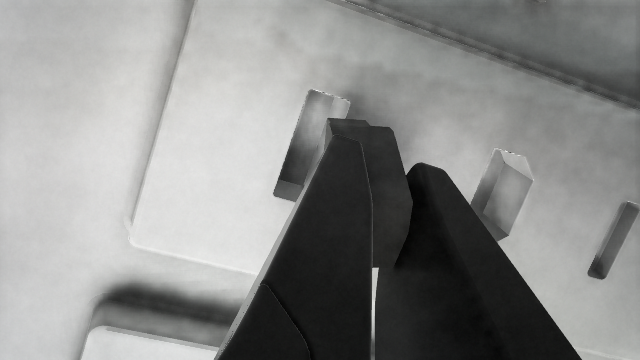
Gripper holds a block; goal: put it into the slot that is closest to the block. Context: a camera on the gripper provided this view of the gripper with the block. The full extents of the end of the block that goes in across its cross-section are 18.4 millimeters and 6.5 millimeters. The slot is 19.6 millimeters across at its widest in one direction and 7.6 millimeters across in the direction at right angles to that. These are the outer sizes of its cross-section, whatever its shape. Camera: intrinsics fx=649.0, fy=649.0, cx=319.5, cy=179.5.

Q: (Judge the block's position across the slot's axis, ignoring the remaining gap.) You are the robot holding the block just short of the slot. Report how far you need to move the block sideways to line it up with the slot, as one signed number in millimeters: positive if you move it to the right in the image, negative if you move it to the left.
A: -4.5 mm
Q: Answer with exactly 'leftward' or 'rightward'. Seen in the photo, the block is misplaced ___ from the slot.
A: rightward
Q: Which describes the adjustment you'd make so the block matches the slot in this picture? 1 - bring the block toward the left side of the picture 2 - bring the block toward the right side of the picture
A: 1
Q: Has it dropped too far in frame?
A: Yes
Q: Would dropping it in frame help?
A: No
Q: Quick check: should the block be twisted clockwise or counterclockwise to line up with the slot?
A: clockwise
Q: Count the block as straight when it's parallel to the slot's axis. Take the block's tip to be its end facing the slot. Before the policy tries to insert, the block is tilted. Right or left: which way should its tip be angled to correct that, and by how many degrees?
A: Left, 2 degrees
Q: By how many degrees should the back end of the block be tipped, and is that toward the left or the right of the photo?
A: 2°, toward the right.
